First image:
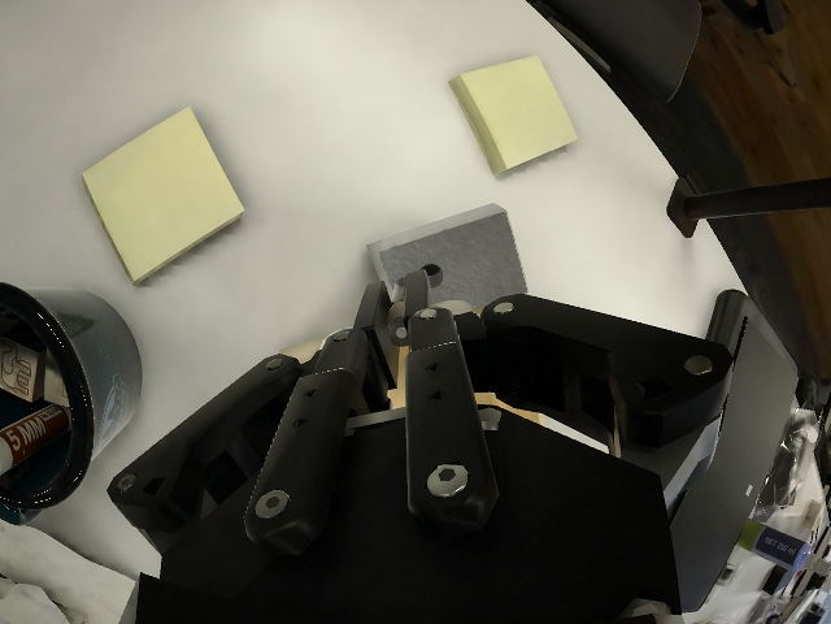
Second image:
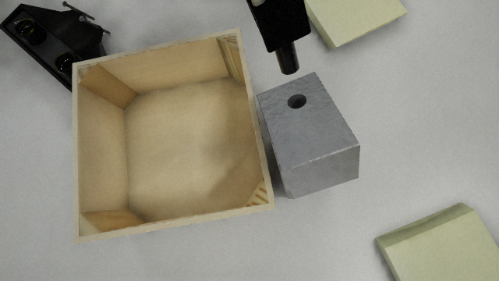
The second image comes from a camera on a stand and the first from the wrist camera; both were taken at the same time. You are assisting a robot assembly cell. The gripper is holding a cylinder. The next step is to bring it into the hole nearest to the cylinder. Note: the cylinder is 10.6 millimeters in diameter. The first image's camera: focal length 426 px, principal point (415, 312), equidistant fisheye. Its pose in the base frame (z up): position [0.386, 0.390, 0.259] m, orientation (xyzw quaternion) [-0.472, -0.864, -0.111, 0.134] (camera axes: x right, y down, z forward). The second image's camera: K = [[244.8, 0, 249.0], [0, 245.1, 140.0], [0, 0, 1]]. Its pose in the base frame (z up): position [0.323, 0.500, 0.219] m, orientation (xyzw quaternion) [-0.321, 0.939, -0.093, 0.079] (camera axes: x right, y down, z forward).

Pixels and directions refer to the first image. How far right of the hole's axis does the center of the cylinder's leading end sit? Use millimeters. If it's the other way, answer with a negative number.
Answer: -9.8

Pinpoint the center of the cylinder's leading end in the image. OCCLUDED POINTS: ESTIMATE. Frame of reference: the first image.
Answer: (407, 288)

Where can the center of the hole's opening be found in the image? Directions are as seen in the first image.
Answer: (430, 276)

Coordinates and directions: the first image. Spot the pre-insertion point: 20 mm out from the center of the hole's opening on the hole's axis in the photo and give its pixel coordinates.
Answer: (431, 289)

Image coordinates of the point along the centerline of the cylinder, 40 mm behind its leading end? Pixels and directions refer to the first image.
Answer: (402, 327)

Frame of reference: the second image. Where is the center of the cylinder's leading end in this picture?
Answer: (290, 68)

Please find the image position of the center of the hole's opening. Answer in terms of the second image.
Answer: (296, 101)

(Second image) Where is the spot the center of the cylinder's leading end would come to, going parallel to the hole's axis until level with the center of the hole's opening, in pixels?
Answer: (295, 89)

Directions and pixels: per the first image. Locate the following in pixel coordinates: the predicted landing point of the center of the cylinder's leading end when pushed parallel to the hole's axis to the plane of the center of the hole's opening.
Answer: (408, 278)
